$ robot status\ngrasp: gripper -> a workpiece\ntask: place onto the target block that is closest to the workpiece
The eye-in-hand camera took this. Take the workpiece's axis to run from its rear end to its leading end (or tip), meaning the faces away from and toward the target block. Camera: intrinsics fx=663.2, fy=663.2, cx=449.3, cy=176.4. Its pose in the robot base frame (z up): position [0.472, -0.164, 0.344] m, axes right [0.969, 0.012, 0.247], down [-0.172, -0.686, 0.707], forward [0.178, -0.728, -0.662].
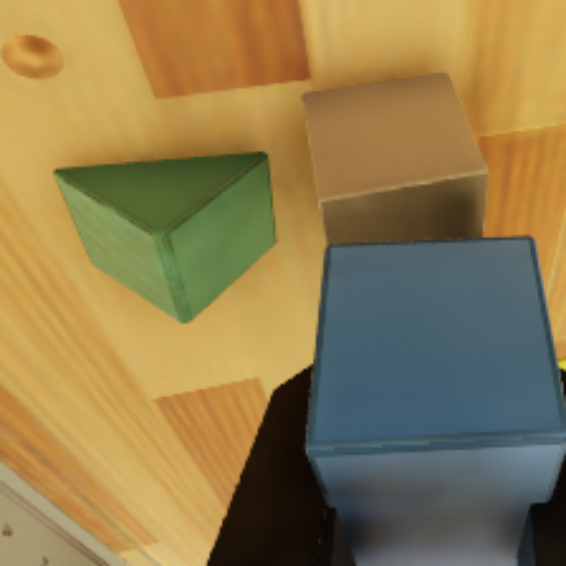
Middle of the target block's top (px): (408, 240)
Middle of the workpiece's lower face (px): (434, 348)
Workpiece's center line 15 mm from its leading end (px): (437, 436)
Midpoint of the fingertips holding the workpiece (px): (436, 396)
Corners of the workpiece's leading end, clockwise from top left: (324, 240), (535, 231), (507, 420), (364, 428)
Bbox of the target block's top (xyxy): [316, 170, 491, 302]
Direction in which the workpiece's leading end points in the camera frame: [-0.05, -0.72, 0.69]
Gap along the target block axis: 20.1 mm
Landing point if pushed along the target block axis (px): (409, 255)

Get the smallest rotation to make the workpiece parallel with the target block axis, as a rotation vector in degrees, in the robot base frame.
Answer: [1, 11, 0]

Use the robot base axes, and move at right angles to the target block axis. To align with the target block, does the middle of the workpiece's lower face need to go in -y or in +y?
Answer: +y

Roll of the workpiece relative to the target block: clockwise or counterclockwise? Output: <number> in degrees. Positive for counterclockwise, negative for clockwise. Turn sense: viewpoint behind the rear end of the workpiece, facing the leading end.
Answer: +1

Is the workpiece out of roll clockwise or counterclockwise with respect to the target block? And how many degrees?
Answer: 1° counterclockwise

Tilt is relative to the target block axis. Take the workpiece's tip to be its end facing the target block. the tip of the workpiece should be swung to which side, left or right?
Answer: left

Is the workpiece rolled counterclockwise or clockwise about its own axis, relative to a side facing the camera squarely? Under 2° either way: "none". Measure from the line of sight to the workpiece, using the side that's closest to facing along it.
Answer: none

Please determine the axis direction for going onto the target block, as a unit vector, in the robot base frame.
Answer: [0.00, 0.00, -1.00]

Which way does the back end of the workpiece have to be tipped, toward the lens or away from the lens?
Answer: Away from the lens

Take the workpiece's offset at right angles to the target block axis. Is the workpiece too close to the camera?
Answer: No.
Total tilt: 11°
